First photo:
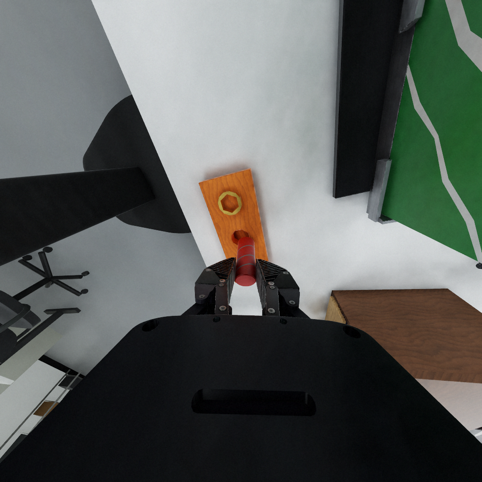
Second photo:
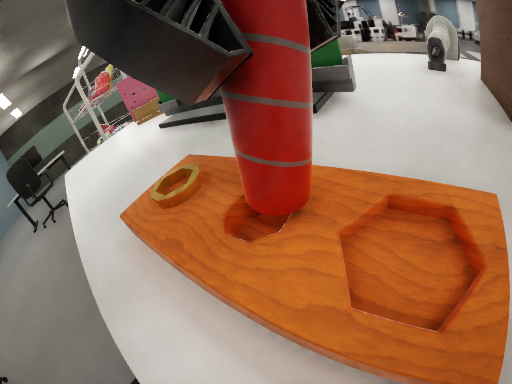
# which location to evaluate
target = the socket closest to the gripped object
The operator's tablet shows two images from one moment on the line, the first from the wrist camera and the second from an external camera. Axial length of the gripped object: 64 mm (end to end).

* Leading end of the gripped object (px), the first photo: (246, 242)
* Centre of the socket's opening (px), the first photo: (240, 238)
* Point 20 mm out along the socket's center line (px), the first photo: (238, 245)
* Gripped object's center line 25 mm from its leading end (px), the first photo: (245, 255)
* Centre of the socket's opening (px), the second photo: (256, 211)
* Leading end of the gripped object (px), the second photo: (277, 192)
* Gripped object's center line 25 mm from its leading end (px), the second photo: (271, 130)
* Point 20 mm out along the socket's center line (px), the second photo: (237, 167)
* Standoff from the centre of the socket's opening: 4.6 mm
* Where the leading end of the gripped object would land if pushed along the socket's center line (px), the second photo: (280, 201)
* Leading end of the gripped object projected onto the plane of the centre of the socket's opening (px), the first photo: (246, 241)

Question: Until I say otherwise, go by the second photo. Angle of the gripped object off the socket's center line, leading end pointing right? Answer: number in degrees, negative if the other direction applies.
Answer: -8.6

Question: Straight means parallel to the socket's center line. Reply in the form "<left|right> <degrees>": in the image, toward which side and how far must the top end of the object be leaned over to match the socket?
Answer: left 8.6

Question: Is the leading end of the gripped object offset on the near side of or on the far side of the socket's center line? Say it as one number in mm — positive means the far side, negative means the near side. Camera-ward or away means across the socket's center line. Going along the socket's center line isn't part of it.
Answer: +0.3

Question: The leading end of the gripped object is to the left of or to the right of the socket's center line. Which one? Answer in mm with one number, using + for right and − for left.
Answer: +9.9

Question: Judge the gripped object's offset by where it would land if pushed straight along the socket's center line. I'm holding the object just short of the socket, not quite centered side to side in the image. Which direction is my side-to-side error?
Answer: Rightward.

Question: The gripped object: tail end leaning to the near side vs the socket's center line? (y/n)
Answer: Yes

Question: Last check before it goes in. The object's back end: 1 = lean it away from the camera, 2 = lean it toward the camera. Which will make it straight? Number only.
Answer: 1

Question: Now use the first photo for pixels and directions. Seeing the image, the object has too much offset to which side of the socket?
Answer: The right

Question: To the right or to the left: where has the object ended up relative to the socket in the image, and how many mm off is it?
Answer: To the right, 9.3 mm
